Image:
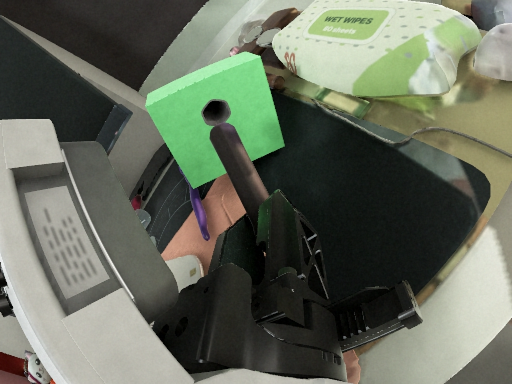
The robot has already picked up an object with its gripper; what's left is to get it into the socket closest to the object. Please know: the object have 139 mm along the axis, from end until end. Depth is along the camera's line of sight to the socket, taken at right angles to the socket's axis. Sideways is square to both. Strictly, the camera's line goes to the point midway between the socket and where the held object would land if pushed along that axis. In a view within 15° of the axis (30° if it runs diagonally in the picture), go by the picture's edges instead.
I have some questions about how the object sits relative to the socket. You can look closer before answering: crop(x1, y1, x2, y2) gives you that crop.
crop(150, 60, 310, 220)
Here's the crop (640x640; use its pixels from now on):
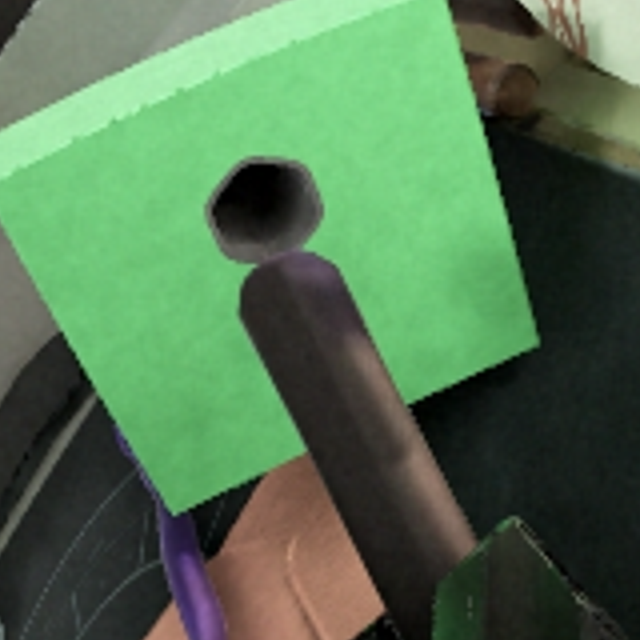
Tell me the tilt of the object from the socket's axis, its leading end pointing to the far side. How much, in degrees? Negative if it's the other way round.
-23.4
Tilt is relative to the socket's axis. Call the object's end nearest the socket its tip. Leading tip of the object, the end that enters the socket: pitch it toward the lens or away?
Away
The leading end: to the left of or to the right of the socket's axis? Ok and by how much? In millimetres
Left, 3.9 mm
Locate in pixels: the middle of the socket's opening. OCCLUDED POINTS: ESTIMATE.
(265, 211)
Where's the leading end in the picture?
(280, 278)
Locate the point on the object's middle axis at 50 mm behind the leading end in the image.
(402, 519)
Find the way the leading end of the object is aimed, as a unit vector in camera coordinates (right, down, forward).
[-0.42, -0.82, 0.40]
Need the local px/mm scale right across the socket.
5.1
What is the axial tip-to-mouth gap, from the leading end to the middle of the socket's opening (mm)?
30.5 mm
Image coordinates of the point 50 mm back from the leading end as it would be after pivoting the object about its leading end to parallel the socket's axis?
(368, 430)
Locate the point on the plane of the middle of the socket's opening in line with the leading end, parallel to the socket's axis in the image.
(247, 220)
